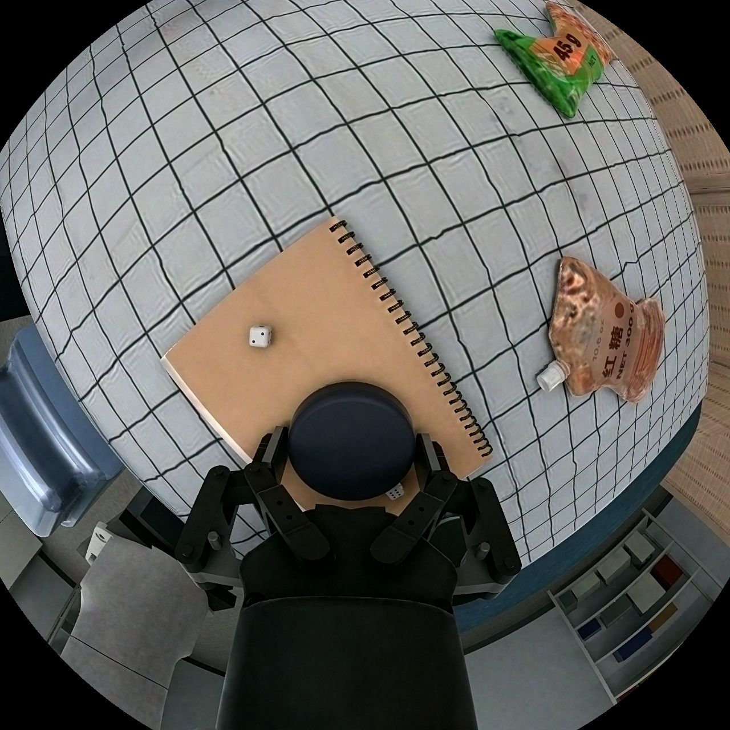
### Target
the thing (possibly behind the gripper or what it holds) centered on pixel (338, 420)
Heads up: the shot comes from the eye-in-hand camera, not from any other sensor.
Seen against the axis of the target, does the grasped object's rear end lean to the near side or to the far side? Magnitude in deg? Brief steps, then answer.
Leading end at [351, 440]
10 mm back along its center line: [351, 449]
If it were straight, that would be at [352, 449]
The difference has a component of 0.1 px to the near side
At about 1.37 px/mm, that's 0.1 / 1.37 = 0.1 mm
Its rear end leans asin(0.1 / 10) = 1° that way, so its leading end points to the far side
So: 1° to the near side

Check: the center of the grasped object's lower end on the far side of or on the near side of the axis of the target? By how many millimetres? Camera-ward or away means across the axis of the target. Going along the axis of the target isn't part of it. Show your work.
Leading end at [351, 440], target at [338, 420]
Gap along the axis ≈ 7.3 mm
Pushed straight on, it lands at [351, 435]
Its miss has a component of 15.9 px to the far side
Scale that way ≈ 1.34 px/mm
Offset = 15.9 / 1.34 = 11.9 mm
So: 11.9 mm to the far side

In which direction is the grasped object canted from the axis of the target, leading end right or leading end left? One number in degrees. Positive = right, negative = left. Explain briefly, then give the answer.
Leading end at [351, 440]
10 mm back along its center line: [351, 449]
If it were straight, that would be at [352, 449]
The difference has a component of 1.0 px left
At about 1.64 px/mm, that's 1.0 / 1.64 = 0.6 mm
Its rear end leans asin(0.6 / 10) = 3° that way, so its leading end points right
So: 3
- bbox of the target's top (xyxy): [158, 208, 497, 548]
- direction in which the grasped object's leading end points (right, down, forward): [-0.03, -0.27, 0.96]
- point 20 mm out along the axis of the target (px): [339, 435]
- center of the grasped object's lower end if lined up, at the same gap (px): [339, 425]
